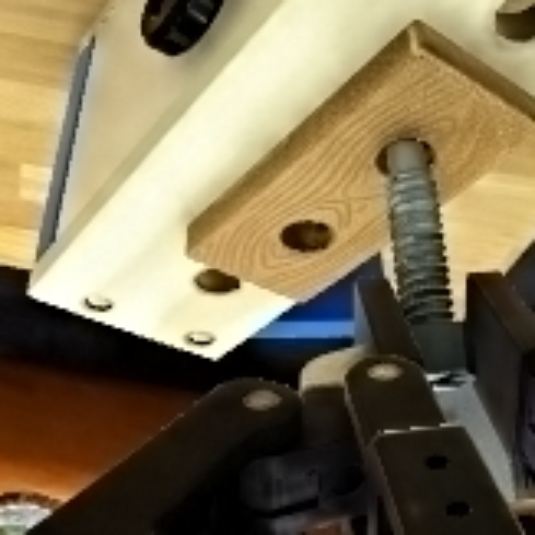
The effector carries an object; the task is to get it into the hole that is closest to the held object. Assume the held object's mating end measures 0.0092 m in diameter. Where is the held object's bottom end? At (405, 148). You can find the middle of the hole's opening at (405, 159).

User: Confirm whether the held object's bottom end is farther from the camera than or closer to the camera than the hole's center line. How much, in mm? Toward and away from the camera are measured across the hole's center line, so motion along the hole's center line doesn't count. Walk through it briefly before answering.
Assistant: Leading end at (405, 148), hole at (405, 159)
Gap along the axis ≈ 2.5 mm
Pushed straight in, it lands at (404, 139)
Its miss has a component of 19.9 px closer to the camera
Scale that way ≈ 2.96 px/mm
Offset = 19.9 / 2.96 = 6.7 mm
Answer: Closer, 6.7 mm
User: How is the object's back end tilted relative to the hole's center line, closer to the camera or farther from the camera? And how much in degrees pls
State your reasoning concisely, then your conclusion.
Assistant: If it were straight, the object would be seen about 49° from end-on
It's seen about 62° from end-on
Its back end leans 62 - 49 = 13° farther from the camera, so its leading end points closer to the camera
Answer: Farther, 13°
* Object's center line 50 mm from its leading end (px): (433, 372)
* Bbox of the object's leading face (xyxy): [386, 138, 424, 157]
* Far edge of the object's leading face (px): (406, 156)
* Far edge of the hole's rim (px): (408, 178)
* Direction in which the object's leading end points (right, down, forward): [-0.03, -0.87, 0.50]
